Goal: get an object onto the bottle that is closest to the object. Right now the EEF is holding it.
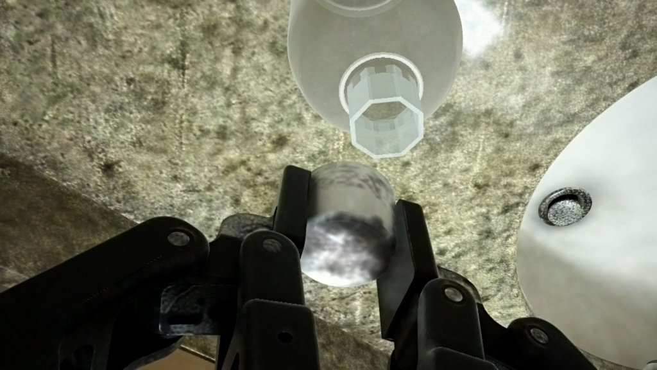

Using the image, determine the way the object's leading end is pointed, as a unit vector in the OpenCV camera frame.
[0.07, -0.61, 0.79]
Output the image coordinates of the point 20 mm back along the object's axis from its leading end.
[342, 249]
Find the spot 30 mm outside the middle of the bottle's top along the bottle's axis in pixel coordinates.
[396, 195]
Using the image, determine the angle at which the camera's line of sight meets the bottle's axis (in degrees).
35°
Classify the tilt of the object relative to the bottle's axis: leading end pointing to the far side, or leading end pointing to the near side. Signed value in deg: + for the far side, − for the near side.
3
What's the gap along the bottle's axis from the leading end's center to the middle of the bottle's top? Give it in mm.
16.4 mm
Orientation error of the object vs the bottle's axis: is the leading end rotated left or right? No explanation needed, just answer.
Right
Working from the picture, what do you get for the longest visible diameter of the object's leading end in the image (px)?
98 px
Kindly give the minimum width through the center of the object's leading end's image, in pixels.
75 px
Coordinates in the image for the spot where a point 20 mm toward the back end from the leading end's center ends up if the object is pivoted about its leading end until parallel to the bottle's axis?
[348, 251]
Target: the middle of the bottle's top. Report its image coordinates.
[386, 129]
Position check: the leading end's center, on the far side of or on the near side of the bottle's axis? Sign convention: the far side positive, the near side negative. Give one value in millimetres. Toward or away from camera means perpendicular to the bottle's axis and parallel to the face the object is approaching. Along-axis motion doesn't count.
12.3
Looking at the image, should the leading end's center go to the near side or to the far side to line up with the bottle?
Near side
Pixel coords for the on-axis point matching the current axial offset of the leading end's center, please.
[392, 163]
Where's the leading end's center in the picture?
[346, 200]
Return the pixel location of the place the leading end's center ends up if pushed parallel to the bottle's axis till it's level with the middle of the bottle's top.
[344, 166]
